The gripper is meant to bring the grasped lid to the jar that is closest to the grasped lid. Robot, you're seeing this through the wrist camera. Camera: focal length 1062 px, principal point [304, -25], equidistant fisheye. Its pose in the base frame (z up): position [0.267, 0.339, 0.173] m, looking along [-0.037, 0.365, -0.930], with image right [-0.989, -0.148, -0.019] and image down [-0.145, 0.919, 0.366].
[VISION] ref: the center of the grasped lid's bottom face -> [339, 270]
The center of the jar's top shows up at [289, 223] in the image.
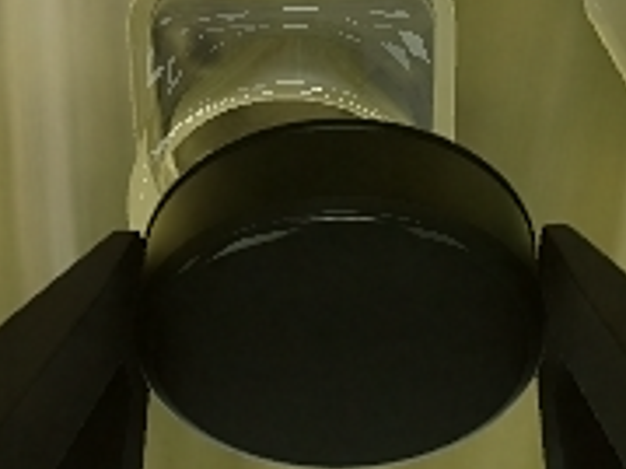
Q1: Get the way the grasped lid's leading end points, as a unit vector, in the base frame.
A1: [0.03, -0.14, -0.99]

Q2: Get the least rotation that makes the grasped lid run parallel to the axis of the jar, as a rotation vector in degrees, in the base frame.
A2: [8, 2, 0]

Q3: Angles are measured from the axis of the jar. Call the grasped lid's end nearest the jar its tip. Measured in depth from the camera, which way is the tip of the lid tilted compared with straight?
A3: Toward the camera

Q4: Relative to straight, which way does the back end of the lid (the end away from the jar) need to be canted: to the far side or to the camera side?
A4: Camera side

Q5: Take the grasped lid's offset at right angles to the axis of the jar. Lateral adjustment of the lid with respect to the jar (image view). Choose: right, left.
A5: Left

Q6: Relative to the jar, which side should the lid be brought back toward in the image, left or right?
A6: Left

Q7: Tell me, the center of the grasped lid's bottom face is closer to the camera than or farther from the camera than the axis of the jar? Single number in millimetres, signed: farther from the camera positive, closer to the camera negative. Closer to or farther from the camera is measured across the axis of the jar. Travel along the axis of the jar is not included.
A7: 2.0

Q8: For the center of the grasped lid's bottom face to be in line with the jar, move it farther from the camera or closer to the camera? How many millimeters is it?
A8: closer, 2.0 mm

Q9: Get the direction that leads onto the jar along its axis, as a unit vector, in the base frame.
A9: [0.00, 0.00, -1.00]

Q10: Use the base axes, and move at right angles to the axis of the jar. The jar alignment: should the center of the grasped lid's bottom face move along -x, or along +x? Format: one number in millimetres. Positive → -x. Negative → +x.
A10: -6.0

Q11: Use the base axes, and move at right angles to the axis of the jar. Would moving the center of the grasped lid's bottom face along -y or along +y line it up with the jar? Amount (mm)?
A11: -y, 1.2 mm

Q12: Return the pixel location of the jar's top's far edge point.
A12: [288, 347]

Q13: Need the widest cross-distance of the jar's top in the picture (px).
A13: 329 px

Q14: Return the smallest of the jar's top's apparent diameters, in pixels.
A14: 267 px

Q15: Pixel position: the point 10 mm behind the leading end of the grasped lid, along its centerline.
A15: [340, 338]

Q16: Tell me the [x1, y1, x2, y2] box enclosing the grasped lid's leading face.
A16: [142, 115, 536, 389]

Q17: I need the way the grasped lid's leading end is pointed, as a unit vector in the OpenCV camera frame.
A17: [0.01, -0.50, 0.87]

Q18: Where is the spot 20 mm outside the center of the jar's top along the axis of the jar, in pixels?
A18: [283, 338]

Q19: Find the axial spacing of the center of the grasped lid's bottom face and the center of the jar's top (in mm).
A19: 6.1 mm

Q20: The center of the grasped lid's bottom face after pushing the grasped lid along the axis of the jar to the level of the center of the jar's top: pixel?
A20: [339, 238]

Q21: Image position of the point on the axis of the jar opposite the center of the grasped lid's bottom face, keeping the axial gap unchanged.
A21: [287, 255]
